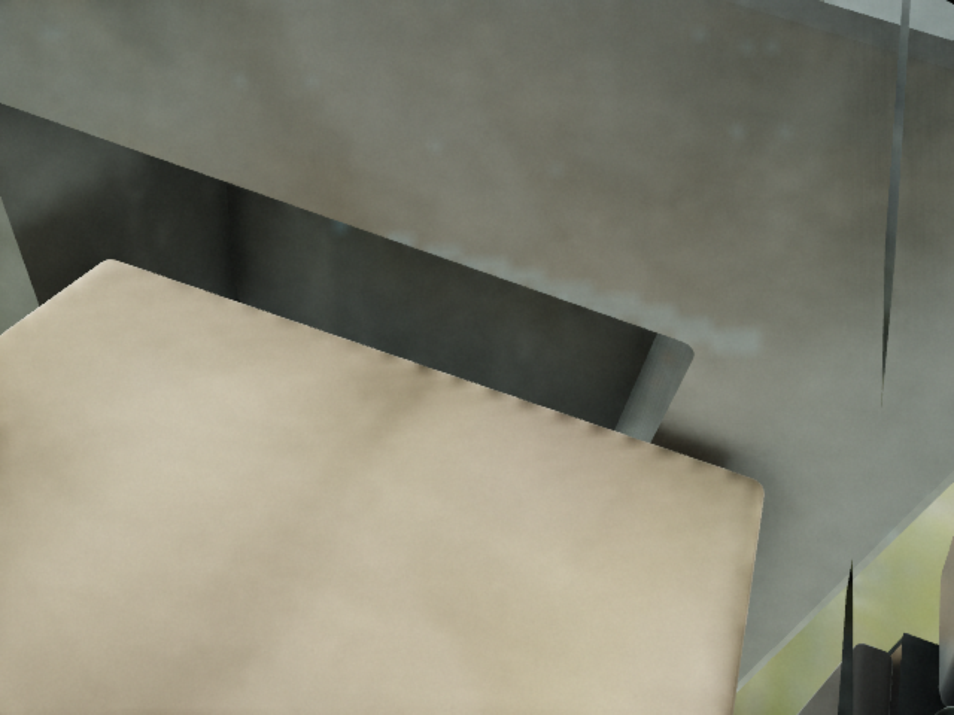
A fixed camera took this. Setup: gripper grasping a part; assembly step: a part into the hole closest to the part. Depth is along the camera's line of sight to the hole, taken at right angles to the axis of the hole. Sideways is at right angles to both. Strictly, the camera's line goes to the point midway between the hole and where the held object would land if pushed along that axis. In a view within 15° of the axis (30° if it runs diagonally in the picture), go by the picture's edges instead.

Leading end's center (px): [387, 575]
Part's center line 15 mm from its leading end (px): [320, 695]
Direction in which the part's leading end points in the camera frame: [0.34, -0.55, 0.76]
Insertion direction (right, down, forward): [0.33, -0.70, 0.63]
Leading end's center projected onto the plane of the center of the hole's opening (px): [412, 520]
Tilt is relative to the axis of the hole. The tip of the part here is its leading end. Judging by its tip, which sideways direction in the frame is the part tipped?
Right
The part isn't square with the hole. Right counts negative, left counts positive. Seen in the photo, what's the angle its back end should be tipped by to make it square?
-5°
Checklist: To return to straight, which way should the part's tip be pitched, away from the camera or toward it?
The tip should be pitched 10° toward the camera.
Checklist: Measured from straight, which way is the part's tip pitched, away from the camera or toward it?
The tip is pitched 10° away from the camera.
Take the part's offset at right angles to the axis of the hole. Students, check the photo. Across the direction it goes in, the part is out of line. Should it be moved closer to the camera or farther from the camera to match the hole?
Closer
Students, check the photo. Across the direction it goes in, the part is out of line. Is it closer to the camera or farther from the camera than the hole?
Farther
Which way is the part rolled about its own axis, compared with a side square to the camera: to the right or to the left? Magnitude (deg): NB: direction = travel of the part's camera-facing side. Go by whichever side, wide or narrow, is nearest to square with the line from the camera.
Left, 14°
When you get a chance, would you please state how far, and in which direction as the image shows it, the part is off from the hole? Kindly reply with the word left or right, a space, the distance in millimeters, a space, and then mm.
right 14 mm
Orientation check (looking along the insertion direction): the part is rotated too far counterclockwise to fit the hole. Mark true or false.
True
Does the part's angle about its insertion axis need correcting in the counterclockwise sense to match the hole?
No.
